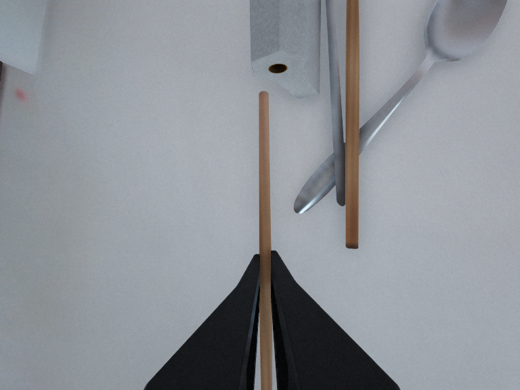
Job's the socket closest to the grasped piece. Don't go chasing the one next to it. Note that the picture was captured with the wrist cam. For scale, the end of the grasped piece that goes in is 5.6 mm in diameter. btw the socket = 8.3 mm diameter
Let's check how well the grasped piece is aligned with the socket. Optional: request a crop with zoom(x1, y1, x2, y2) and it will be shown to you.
zoom(200, 50, 320, 170)
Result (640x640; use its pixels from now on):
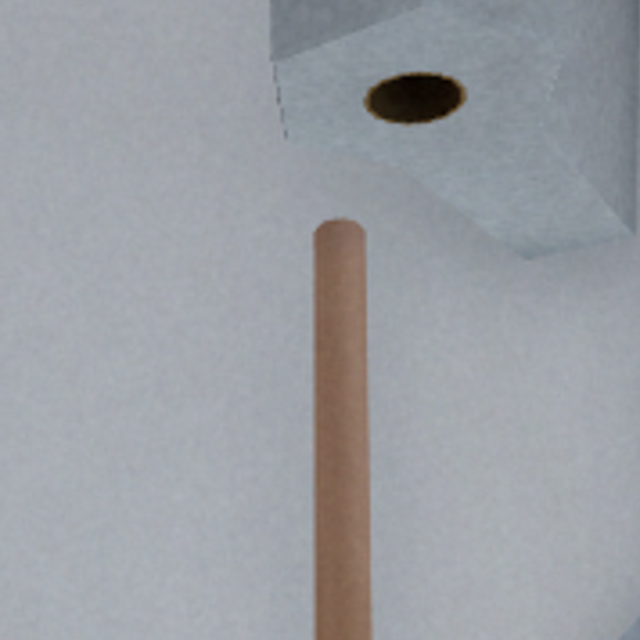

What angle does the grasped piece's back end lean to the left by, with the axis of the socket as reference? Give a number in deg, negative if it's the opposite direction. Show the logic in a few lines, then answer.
Leading end at [339, 223]
20 mm back along its center line: [341, 463]
If it were straight, that would be at [343, 460]
The difference has a component of 2.1 px to the left
At about 11.07 px/mm, that's 2.1 / 11.07 = 0.2 mm
Its back end leans asin(0.2 / 20) = 1° that way, so its leading end points to the right
=> +1

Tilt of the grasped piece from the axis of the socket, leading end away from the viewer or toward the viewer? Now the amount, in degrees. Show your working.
If it were straight, the grasped piece would be seen about 69° from end-on
It's seen about 75° from end-on
Its back end leans 75 - 69 = 6° away from the viewer, so its leading end points toward the viewer
=> 6 degrees toward

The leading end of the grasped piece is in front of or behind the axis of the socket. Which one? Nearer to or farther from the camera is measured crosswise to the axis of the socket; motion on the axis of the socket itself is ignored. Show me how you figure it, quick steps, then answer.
Leading end at [339, 223], socket at [414, 99]
Gap along the axis ≈ 11.9 mm
Pushed straight in, it lands at [337, 77]
Its miss has a component of 26.5 px toward the viewer
Scale that way ≈ 5.97 px/mm
Offset = 26.5 / 5.97 = 4.4 mm
=> in front

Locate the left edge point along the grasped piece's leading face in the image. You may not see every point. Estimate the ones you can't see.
[313, 224]

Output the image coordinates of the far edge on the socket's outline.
[413, 122]

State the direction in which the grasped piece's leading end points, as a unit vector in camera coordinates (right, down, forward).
[-0.01, -0.98, -0.22]
